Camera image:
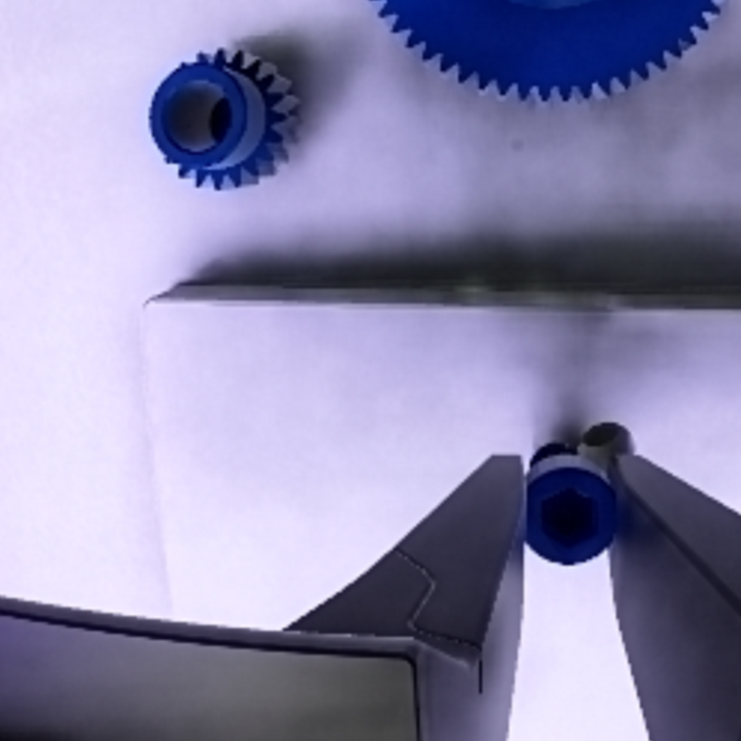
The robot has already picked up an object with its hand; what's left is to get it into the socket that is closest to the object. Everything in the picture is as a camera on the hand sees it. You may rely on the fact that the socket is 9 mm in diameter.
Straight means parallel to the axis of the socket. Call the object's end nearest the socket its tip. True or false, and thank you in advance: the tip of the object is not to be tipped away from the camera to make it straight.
True
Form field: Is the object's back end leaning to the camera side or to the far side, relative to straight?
The back end leans 8.8° to the camera side.
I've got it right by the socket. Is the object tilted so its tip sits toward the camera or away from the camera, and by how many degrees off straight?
Tip away from the camera, 8.8°
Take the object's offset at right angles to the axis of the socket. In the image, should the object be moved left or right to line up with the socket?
Right
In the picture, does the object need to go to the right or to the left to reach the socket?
It needs to go to the right.
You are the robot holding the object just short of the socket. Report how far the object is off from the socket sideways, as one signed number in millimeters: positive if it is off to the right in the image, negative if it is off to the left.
-9 mm
